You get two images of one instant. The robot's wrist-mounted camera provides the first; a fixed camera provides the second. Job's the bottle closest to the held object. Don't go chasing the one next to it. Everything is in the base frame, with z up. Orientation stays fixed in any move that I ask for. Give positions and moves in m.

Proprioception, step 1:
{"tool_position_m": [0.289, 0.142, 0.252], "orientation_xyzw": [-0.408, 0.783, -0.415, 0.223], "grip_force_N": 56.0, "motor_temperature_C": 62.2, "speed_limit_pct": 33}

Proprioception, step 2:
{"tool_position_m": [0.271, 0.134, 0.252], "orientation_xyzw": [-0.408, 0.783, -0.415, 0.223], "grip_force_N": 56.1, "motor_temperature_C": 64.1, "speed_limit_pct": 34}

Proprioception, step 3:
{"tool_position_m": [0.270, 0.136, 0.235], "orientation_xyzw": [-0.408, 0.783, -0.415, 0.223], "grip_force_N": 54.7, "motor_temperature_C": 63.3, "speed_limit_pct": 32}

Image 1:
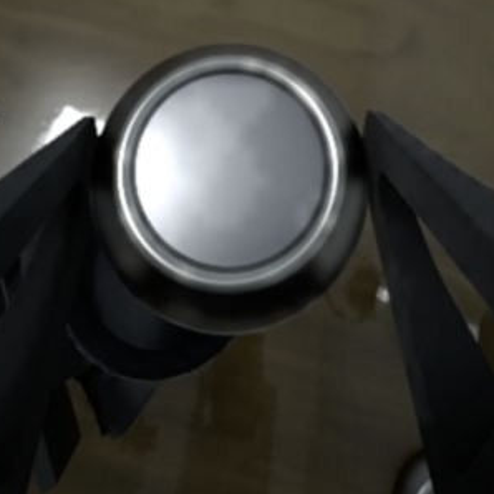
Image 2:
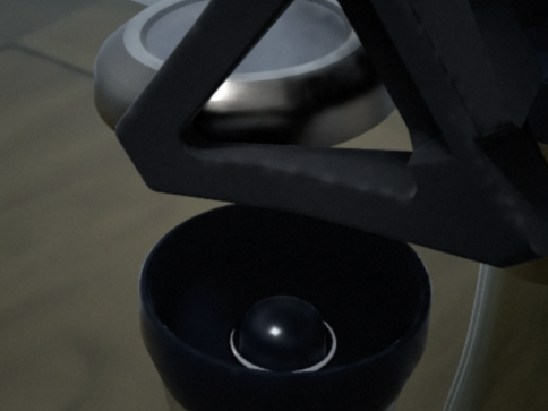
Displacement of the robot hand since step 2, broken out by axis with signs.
[-0.001, 0.002, -0.017]

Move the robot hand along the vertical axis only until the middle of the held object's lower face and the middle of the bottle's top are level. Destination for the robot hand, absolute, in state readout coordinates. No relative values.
[0.270, 0.136, 0.205]

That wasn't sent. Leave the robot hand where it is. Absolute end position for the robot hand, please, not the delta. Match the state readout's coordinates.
[0.270, 0.136, 0.235]
